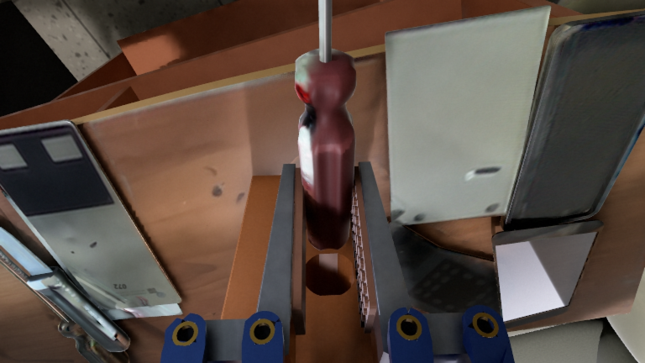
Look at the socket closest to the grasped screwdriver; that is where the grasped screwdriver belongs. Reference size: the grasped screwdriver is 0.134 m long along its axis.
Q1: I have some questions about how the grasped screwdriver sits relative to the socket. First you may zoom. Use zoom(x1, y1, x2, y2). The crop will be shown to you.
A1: zoom(170, 53, 480, 363)
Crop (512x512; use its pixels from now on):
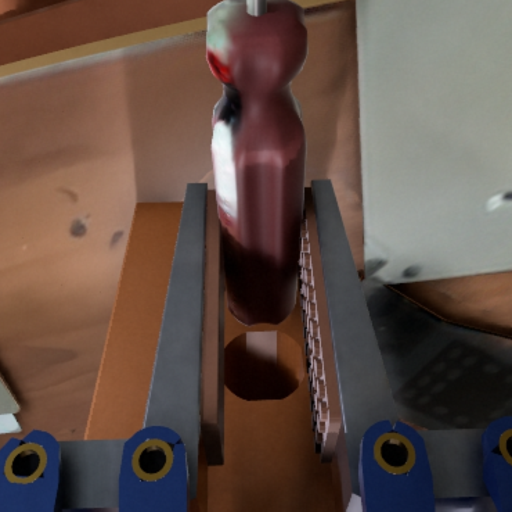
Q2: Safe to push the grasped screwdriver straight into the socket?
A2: Not yet. Tilt the grasped screwdriver's rear end 12° away from the camera, pivoting on its leading end. Shift the grasped screwdriver 12.2 mm toward the camera. Then guide it straight in.
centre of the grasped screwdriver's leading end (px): [261, 298]
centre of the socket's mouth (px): [263, 363]
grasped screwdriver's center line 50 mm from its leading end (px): [260, 160]
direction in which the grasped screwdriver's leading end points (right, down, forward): [0.02, 0.66, 0.75]
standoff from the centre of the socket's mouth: 11.4 mm
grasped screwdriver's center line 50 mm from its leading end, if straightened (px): [263, 130]
